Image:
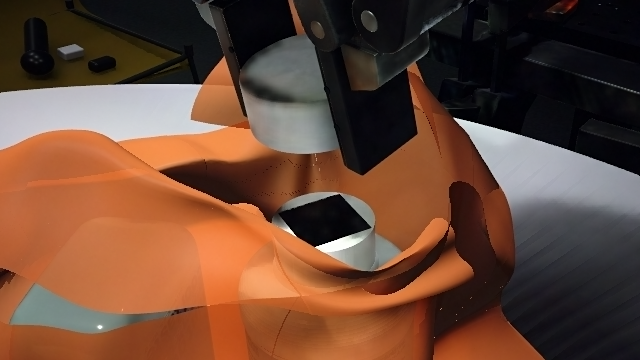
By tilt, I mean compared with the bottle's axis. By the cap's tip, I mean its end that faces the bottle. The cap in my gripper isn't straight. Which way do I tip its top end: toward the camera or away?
Away from the camera.
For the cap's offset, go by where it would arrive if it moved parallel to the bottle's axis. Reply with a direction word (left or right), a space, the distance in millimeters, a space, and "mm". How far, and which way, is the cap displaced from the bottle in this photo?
right 0.7 mm
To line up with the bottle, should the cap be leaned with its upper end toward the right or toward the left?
Its upper end should be leaned toward the right.
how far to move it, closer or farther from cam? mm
closer, 4.1 mm
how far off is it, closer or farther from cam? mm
farther, 4.1 mm
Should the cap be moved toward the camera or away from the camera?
toward the camera
